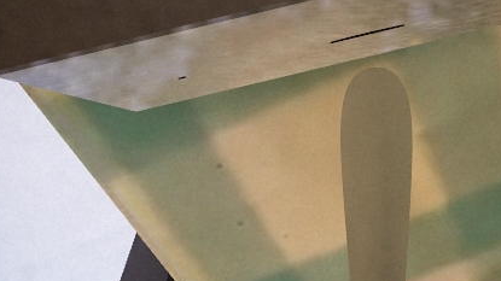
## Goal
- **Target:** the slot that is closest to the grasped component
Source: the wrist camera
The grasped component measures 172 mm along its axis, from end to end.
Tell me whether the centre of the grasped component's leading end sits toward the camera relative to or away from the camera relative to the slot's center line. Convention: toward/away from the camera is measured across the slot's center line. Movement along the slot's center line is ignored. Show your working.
Leading end at [375, 67], slot at [367, 33]
Gap along the axis ≈ 7.7 mm
Pushed straight in, it lands at [367, 30]
Its miss has a component of 2.6 px toward the camera
Scale that way ≈ 1.01 px/mm
Offset = 2.6 / 1.01 = 2.6 mm
Final answer: toward
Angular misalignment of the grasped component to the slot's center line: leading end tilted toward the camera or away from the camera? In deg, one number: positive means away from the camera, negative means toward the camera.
-6
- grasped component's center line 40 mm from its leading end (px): [377, 253]
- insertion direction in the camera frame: [-0.23, -0.97, -0.11]
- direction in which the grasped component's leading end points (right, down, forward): [-0.01, -0.98, -0.21]
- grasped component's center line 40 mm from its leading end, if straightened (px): [418, 251]
